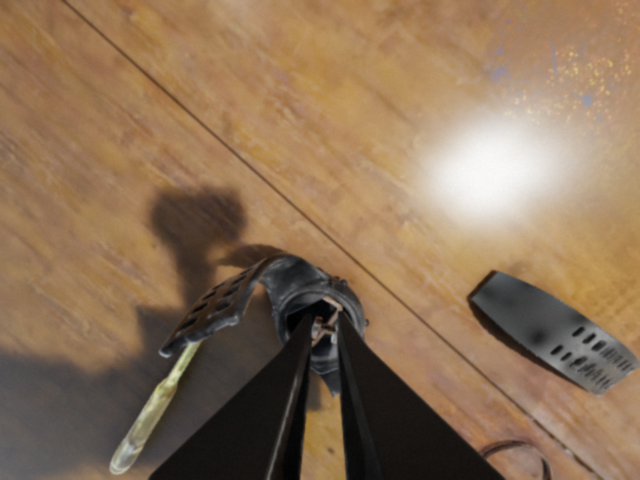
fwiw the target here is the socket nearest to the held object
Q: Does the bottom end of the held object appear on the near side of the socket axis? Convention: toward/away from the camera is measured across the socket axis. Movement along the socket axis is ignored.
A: yes

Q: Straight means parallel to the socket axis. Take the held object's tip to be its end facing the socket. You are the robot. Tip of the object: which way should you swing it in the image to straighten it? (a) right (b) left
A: a

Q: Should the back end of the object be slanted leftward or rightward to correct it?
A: It should be slanted leftward.

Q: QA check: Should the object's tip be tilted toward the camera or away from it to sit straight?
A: The tip should be tilted 21° away from the camera.

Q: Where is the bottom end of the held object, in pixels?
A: [326, 327]

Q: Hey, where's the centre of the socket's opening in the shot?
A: [317, 327]

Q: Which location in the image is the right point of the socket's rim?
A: [352, 335]

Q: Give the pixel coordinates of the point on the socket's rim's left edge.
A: [283, 319]

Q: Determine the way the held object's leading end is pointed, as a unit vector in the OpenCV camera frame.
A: [0.03, -0.53, 0.85]

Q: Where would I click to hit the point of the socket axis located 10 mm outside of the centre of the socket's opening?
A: [314, 339]

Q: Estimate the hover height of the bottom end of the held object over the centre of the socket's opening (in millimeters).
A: 3.5

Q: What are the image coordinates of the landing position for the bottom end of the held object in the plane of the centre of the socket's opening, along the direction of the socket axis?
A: [327, 323]

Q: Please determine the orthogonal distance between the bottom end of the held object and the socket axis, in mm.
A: 5.6
